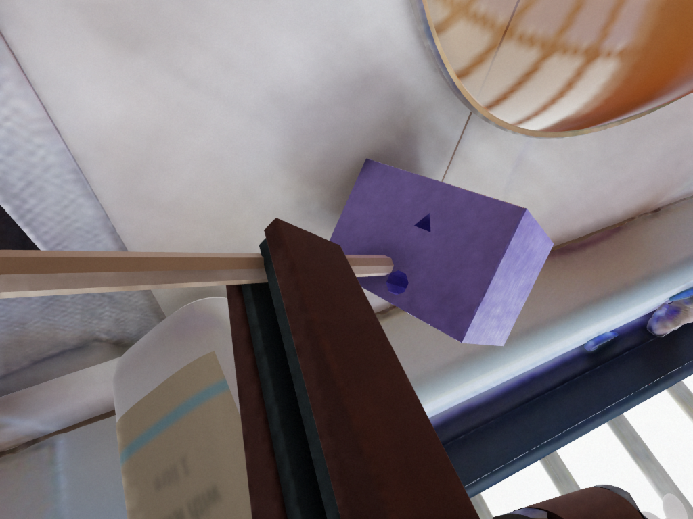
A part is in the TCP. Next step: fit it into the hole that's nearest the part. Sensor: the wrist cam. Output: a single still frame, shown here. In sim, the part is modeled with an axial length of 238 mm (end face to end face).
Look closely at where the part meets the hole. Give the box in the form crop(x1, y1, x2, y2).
crop(330, 210, 450, 330)
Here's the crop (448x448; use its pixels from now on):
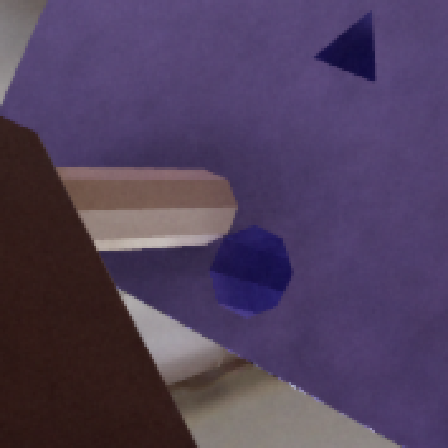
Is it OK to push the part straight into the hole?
No. Tilt the part's tail end 10° up in the image and 5° away from the camera, pivoting on its leading end. Move the part 4.4 mm down in the image. Then push it straight in.
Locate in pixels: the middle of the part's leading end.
[203, 206]
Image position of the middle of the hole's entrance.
[250, 271]
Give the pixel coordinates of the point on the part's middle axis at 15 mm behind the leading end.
[120, 208]
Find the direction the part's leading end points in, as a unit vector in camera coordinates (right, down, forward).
[0.53, 0.00, 0.85]
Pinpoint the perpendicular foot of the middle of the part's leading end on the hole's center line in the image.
[190, 253]
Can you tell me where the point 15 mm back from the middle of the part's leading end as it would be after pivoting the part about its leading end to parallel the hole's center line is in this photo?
[115, 175]
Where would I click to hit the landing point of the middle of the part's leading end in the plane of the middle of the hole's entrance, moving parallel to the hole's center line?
[262, 227]
